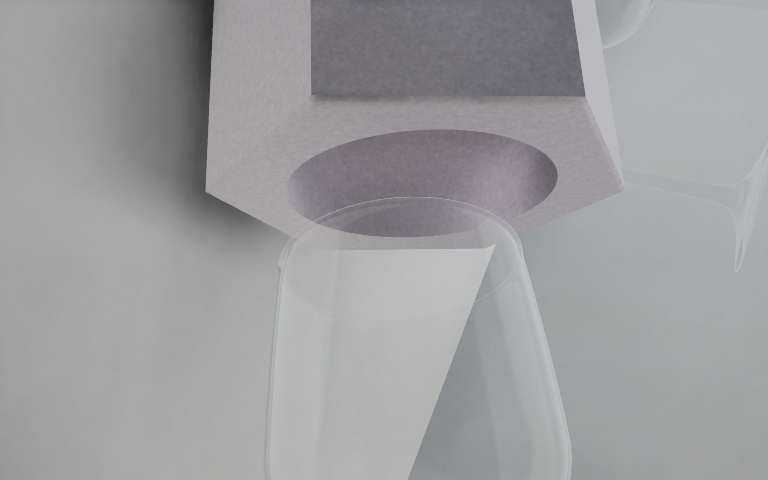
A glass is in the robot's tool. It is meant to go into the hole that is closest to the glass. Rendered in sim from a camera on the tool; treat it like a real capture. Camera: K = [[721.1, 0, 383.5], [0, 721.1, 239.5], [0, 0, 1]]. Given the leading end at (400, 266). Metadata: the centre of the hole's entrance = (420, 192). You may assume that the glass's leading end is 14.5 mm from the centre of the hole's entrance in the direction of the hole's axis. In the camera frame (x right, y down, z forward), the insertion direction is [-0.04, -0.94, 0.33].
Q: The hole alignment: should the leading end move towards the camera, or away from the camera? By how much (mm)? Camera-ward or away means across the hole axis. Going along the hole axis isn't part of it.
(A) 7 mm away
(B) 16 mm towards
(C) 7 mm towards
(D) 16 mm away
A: C

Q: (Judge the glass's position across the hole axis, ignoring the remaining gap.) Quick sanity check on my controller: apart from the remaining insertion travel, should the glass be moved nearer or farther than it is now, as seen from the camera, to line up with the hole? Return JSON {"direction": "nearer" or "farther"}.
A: {"direction": "nearer"}

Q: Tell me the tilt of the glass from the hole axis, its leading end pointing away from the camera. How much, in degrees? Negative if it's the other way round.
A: +13

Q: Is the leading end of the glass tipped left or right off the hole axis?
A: left

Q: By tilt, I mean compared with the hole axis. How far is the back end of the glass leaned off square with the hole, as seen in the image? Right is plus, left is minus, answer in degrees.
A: 2°
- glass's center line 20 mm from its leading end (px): (406, 348)
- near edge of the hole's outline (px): (419, 129)
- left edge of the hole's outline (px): (287, 200)
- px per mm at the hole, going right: 4.5
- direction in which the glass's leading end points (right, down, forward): [-0.05, -0.84, 0.54]
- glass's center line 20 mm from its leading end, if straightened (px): (404, 355)
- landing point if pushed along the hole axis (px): (397, 206)
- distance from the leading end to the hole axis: 9 mm
